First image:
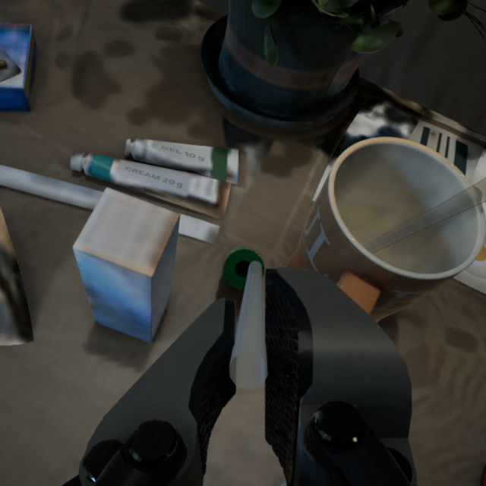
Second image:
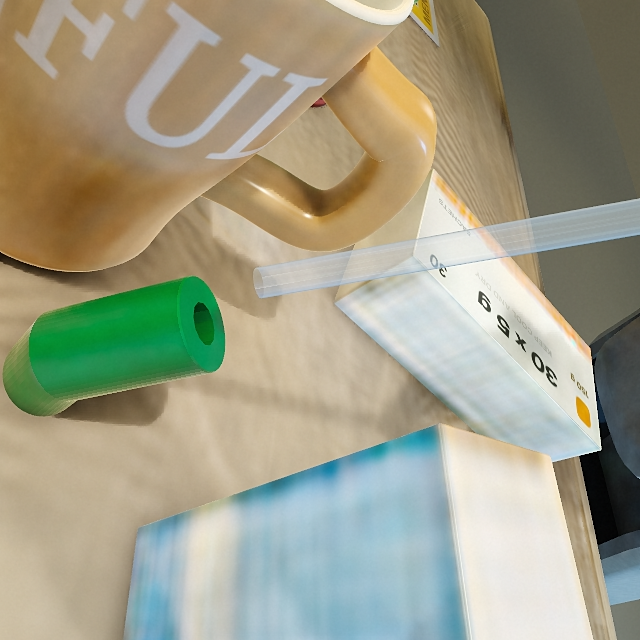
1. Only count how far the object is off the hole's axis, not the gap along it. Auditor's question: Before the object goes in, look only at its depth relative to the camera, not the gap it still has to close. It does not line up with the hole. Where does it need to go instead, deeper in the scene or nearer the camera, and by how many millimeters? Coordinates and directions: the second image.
Deeper in the scene, 2 mm
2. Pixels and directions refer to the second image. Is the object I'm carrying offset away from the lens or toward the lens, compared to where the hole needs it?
It's offset toward the lens.
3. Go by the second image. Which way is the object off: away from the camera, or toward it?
toward
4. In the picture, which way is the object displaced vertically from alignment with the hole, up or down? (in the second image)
Up
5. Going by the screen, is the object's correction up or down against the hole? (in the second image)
The correction is down on the screen.
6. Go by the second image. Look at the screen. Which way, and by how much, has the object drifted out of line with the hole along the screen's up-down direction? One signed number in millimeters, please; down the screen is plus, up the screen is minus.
-7 mm
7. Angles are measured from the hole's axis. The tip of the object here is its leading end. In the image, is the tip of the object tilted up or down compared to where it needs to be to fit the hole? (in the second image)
up
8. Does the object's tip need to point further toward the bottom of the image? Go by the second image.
Yes
